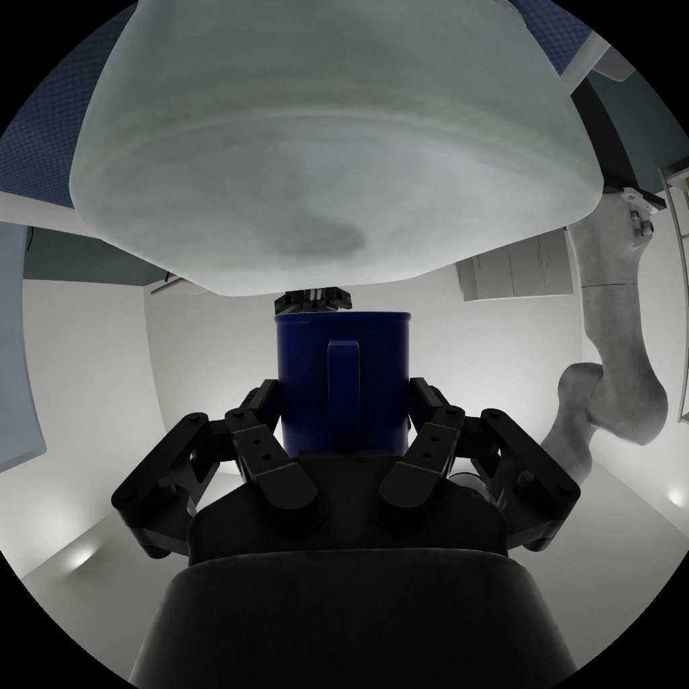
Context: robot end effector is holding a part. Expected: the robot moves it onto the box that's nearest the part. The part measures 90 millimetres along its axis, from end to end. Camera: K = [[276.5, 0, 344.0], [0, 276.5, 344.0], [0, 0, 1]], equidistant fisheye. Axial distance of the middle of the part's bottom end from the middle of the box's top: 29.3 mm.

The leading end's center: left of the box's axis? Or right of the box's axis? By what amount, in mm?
left, 1.2 mm
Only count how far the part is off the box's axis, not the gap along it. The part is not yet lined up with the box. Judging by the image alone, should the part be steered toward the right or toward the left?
Toward the right
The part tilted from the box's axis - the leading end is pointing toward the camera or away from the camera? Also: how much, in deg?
toward, 0.4°
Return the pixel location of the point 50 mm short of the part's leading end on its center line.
(344,402)
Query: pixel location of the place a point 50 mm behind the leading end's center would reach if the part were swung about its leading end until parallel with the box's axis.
(352,402)
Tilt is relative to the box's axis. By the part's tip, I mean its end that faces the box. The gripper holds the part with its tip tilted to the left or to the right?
The tip is tilted to the right.
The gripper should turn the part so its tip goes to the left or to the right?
So the tip goes to the left.
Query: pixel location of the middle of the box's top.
(339,262)
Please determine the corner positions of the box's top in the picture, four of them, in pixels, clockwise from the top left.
(27,209), (622,212), (401,282), (228,299)
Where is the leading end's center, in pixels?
(342,313)
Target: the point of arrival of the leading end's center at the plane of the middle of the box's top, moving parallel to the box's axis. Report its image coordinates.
(336,259)
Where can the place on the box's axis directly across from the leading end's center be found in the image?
(344,313)
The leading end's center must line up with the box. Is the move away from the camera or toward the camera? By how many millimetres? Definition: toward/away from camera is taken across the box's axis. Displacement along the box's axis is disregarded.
Unclear from this view: probably between 2.0 mm away and 14.0 mm away. A closer look or another angle would help.
